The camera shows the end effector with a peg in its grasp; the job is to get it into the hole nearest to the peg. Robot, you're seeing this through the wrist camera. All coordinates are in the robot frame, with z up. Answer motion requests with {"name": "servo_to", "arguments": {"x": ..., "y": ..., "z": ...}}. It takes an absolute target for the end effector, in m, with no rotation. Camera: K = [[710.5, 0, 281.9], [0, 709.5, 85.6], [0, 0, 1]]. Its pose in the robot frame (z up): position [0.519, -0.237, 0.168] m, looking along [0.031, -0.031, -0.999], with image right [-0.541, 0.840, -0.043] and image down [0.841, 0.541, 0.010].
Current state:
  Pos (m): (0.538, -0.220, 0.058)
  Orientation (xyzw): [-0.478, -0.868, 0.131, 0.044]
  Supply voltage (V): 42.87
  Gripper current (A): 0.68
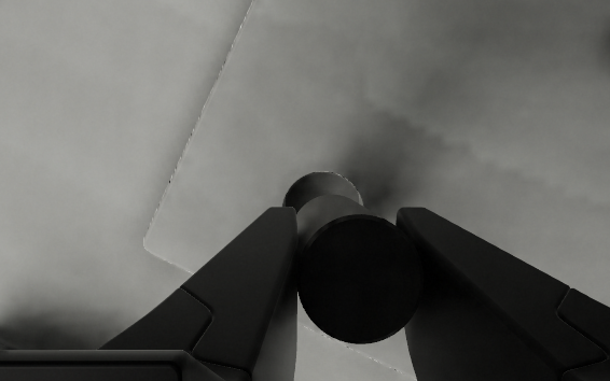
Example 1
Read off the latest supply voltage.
42.87 V
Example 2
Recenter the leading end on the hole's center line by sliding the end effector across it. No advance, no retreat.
{"name": "servo_to", "arguments": {"x": 0.537, "y": -0.223, "z": 0.058}}
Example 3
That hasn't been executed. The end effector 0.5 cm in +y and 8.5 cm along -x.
{"name": "servo_to", "arguments": {"x": 0.453, "y": -0.215, "z": 0.058}}
